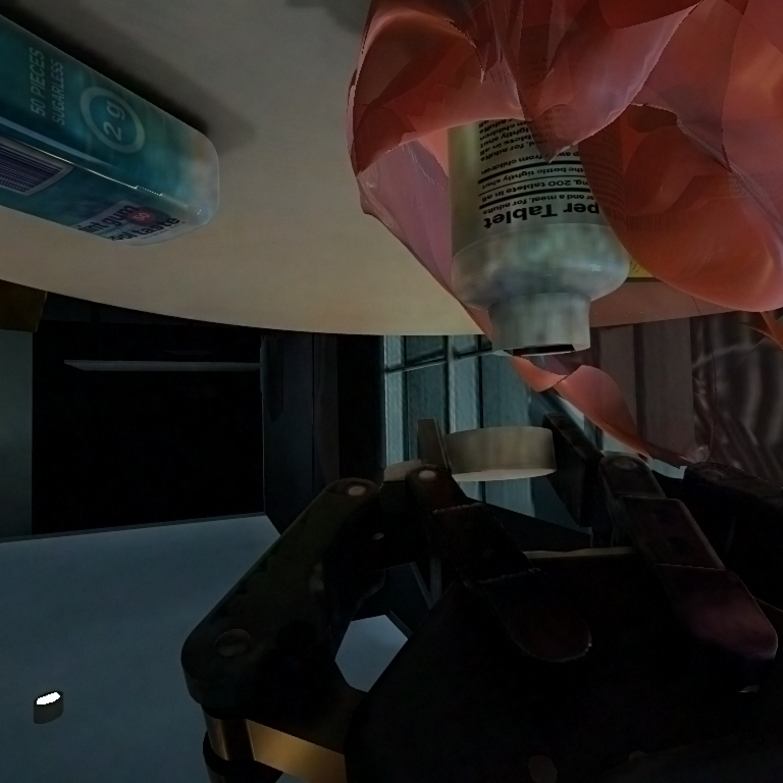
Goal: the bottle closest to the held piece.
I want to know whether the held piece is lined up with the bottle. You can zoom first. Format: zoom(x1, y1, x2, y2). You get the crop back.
zoom(320, 260, 680, 620)
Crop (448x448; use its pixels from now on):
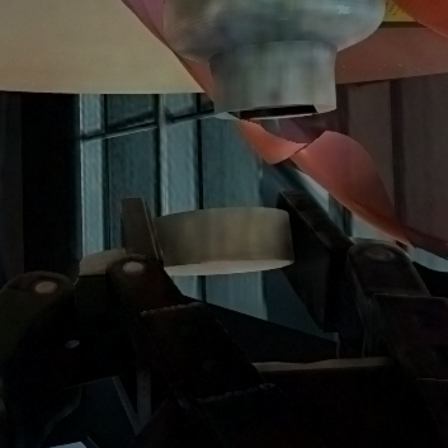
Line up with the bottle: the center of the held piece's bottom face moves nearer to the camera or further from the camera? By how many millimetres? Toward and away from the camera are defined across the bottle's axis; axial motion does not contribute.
Hard to tell from this view: probably between 11.0 mm nearer and 1.0 mm further. I'd look again from closer, or from another side.
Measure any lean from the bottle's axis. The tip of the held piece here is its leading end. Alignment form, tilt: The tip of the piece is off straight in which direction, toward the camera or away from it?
The tip is off straight by 12° away from the camera.
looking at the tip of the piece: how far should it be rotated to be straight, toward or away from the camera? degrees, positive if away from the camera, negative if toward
-12°
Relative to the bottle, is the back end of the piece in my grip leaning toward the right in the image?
Yes
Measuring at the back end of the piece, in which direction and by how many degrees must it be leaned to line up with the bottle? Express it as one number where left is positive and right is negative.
+4°
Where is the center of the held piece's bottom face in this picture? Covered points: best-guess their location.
(213,221)
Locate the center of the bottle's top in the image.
(273,112)
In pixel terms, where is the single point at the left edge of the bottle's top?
(213,116)
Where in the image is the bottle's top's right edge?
(336,108)
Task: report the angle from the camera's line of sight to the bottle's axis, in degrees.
84 degrees
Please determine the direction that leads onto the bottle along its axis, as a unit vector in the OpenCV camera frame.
[-0.04, -1.00, 0.04]
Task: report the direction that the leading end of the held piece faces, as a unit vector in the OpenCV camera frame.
[-0.05, -0.96, 0.27]
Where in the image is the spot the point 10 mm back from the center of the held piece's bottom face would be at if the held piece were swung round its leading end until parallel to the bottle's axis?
(215,258)
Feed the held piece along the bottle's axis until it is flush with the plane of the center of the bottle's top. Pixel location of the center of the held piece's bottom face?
(209,117)
